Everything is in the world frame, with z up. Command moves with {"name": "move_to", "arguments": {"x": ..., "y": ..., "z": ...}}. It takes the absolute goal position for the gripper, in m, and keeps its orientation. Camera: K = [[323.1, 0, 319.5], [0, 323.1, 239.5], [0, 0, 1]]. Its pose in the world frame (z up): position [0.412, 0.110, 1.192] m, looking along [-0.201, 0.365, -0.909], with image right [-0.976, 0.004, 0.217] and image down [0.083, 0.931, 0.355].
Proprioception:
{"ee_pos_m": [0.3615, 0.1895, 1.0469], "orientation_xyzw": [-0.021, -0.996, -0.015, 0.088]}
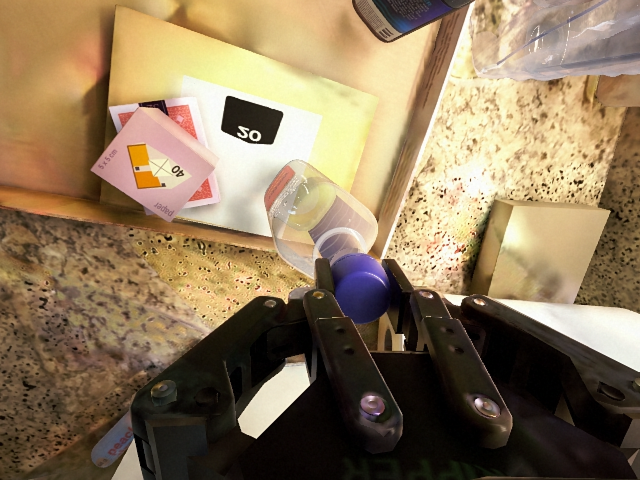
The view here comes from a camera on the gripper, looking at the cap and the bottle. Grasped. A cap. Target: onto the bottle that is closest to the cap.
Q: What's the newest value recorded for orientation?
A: [-0.021, -0.996, -0.015, 0.088]
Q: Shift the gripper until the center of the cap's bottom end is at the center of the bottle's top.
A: {"name": "move_to", "arguments": {"x": 0.3619, "y": 0.1878, "z": 1.0385}}
